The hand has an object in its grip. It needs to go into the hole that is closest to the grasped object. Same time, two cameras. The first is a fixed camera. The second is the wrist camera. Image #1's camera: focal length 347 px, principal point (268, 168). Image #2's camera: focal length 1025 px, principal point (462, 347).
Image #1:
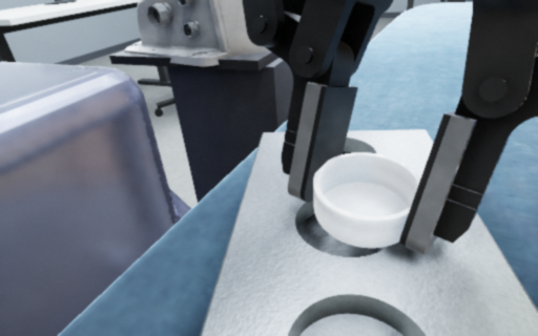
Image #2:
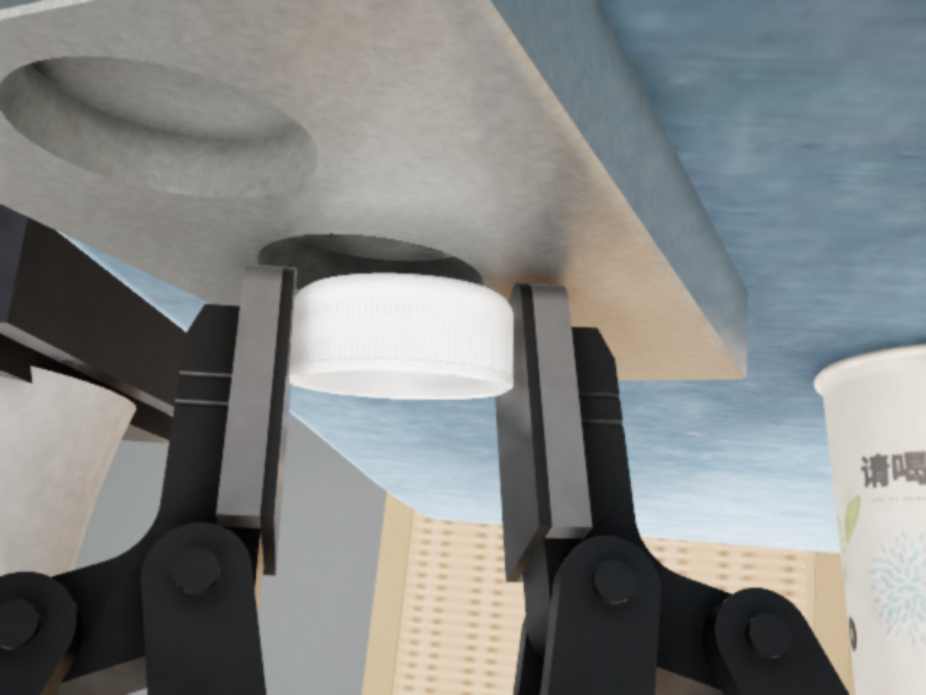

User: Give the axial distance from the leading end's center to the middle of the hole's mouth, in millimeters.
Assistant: 3.3
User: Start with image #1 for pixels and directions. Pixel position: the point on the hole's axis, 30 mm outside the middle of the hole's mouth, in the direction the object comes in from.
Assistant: (349, 139)
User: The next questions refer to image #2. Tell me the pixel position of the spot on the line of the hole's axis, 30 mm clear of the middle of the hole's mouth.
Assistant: (347, 478)
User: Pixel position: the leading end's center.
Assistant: (403, 295)
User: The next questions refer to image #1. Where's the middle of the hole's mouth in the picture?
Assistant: (345, 220)
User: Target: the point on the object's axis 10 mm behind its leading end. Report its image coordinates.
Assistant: (366, 190)
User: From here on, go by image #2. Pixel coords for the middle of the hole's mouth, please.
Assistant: (371, 274)
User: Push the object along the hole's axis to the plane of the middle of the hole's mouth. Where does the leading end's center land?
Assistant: (406, 273)
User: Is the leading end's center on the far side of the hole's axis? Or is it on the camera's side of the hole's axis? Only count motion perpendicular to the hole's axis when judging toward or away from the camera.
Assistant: Camera's side
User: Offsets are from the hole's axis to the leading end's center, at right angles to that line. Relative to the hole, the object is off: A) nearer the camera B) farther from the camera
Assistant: A
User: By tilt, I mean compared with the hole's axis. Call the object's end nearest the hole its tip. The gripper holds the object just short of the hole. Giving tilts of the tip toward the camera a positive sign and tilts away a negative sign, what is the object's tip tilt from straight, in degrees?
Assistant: +4°
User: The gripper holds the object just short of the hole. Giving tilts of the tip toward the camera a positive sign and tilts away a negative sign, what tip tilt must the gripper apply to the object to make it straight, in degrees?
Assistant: -4°
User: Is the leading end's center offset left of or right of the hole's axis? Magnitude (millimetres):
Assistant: 5.1 mm right
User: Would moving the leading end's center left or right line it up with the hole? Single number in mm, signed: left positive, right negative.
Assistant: 5.1
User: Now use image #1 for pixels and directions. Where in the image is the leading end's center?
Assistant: (363, 213)
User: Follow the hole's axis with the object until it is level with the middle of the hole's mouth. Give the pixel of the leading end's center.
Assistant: (362, 221)
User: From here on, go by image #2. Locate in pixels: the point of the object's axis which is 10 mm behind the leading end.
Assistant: (400, 363)
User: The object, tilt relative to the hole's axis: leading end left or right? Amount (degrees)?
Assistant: 3° left
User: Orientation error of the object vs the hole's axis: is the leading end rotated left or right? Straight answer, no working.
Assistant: Left
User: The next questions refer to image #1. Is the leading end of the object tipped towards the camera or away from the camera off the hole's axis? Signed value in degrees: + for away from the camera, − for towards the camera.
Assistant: 5
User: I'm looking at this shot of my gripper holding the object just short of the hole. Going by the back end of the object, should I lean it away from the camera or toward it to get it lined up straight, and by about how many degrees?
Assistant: Away from the camera, 5°
